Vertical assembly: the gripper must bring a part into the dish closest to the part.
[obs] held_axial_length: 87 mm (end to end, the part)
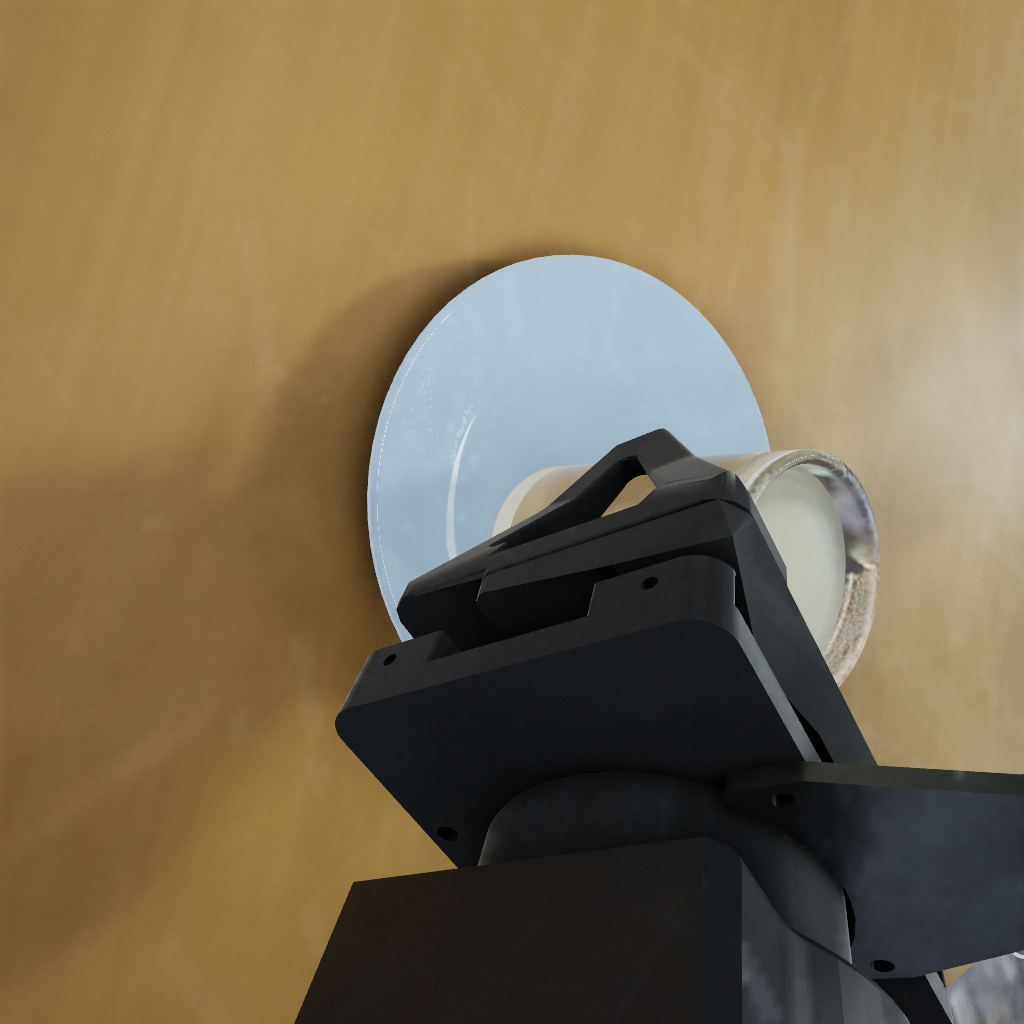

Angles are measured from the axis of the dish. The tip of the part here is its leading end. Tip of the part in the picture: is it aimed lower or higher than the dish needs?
higher

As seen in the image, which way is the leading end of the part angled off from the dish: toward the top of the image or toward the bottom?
top

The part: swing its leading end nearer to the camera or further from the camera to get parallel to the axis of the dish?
further

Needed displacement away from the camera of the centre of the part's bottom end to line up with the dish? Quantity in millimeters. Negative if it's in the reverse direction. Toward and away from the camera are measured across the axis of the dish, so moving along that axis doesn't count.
22.2

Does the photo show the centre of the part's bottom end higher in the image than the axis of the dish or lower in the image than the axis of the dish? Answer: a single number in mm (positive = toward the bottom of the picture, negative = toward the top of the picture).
12.8

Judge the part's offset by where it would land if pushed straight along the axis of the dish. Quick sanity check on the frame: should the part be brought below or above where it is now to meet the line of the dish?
Above
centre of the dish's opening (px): [606, 503]
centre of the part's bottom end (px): [553, 546]
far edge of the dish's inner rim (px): [771, 503]
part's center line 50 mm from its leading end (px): [680, 563]
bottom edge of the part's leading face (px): [551, 623]
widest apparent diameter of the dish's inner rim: 482 px
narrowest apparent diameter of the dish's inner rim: 387 px
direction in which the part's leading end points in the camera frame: [-0.59, -0.05, 0.81]
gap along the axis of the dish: 2.5 mm
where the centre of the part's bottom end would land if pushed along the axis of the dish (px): [548, 546]
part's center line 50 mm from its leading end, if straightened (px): [668, 549]
